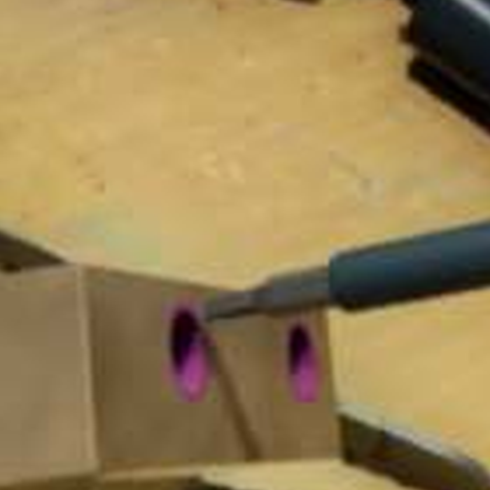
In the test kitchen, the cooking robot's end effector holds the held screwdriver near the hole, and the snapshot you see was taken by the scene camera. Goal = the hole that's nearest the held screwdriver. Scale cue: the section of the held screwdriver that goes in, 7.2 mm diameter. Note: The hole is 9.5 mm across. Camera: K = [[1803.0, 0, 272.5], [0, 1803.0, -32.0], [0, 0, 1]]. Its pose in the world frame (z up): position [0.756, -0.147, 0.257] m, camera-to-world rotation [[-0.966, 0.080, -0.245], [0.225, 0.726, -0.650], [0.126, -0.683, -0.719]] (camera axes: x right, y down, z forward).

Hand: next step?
Tilt the held screwdriver's tail end 2.9° down in the image and 3.2° away from the camera, pivoting on its leading end. Move the held screwdriver 4 mm down in the image and 3 mm towards the camera. Then guide it straight in.

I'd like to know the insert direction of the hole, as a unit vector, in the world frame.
[0.83, -0.28, -0.48]

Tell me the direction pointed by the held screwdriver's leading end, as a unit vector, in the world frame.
[0.79, -0.26, -0.55]

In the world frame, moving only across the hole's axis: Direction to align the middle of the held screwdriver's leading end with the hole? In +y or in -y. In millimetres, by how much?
+y, 5 mm

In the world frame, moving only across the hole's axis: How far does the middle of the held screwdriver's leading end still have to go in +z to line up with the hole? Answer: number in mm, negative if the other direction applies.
0
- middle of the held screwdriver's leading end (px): [204, 311]
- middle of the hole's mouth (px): [188, 350]
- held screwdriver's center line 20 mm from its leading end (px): [359, 280]
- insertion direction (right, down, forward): [-0.92, 0.19, 0.33]
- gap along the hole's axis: 1 mm
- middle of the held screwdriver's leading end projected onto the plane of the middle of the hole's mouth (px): [195, 312]
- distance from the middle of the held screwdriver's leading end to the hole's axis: 5 mm
